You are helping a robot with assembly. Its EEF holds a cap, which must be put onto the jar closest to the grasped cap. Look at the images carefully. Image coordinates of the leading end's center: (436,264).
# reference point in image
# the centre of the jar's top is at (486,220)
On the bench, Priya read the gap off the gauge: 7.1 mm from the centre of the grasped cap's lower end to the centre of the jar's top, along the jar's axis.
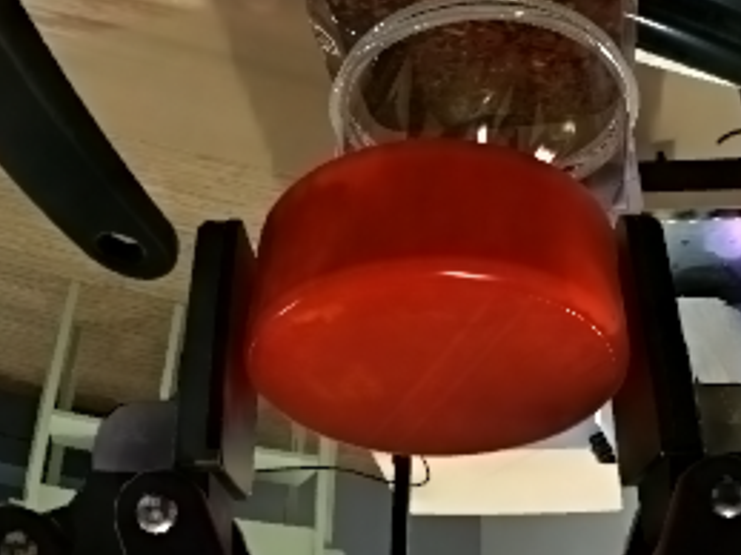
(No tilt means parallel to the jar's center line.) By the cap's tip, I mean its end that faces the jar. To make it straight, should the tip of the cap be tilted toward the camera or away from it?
The tip should be tilted 9° toward the camera.
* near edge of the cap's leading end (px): (430,134)
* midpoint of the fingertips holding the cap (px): (431,226)
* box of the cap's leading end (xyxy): [259, 136, 613, 353]
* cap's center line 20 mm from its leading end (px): (435,375)
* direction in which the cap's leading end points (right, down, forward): [-0.02, -0.74, 0.67]
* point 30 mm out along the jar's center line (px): (489,398)
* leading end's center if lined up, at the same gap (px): (487,258)
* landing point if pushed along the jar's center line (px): (436,225)
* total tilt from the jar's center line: 9°
